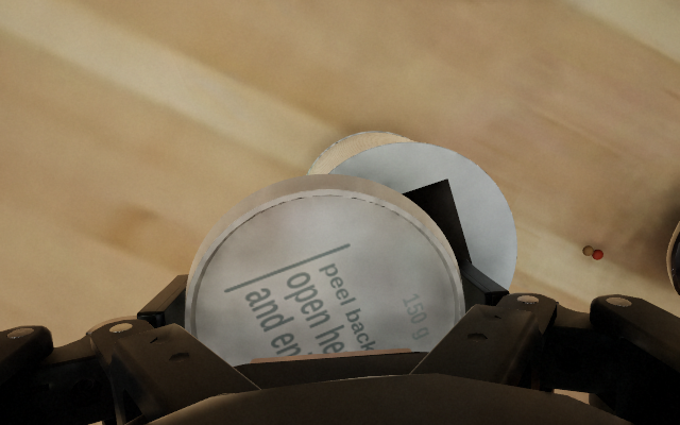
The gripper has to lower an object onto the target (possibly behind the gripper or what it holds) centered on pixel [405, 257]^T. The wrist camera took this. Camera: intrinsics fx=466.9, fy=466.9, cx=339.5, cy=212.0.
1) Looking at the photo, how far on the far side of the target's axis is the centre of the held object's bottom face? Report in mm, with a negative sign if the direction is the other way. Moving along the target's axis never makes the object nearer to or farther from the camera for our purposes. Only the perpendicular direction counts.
0.8
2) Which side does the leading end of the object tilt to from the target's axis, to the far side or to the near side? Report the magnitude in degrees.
4° to the near side
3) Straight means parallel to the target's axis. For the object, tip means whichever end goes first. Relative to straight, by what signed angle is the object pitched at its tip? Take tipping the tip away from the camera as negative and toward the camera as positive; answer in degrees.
+4°
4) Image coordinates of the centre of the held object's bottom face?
[326, 309]
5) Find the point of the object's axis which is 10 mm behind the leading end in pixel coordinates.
[327, 326]
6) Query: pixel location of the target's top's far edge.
[434, 358]
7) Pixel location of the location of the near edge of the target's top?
[373, 145]
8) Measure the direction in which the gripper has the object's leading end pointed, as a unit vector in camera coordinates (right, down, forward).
[-0.06, -0.26, 0.96]
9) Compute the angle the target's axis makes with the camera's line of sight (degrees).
20
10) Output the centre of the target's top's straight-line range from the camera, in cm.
15.7 cm
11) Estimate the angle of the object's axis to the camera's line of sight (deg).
27
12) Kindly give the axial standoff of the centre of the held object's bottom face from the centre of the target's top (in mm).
21.6
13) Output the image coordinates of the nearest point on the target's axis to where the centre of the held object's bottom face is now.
[419, 278]
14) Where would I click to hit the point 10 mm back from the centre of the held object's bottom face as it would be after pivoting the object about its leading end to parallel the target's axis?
[326, 324]
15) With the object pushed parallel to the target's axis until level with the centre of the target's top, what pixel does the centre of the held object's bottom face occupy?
[325, 283]
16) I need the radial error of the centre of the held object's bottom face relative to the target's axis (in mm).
28.0
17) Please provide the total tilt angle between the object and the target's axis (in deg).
4
